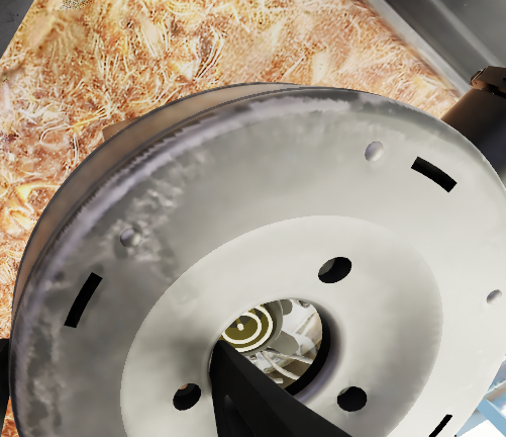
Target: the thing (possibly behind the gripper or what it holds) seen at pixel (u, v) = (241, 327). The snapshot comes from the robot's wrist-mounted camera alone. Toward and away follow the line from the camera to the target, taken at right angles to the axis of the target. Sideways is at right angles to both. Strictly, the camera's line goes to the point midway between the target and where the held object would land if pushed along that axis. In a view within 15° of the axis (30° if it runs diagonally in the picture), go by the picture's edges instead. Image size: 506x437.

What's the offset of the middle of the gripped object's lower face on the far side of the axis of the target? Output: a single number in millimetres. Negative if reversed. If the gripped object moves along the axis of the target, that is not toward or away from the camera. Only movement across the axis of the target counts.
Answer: -21.5

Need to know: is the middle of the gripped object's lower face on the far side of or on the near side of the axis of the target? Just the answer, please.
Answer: near side

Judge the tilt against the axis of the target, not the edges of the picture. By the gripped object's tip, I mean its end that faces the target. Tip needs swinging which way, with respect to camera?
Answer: Toward the camera.

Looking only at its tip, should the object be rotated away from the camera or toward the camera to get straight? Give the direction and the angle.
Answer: Toward the camera, 2°

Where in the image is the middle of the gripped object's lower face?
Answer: (239, 316)

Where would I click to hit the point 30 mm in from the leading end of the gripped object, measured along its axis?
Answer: (288, 377)

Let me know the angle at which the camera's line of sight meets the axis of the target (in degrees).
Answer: 44 degrees

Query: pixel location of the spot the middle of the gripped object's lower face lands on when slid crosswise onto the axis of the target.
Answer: (254, 359)

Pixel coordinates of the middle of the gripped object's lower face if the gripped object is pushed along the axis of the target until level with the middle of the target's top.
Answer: (226, 287)

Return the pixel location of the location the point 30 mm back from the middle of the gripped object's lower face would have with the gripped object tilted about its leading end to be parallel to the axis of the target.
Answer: (269, 387)
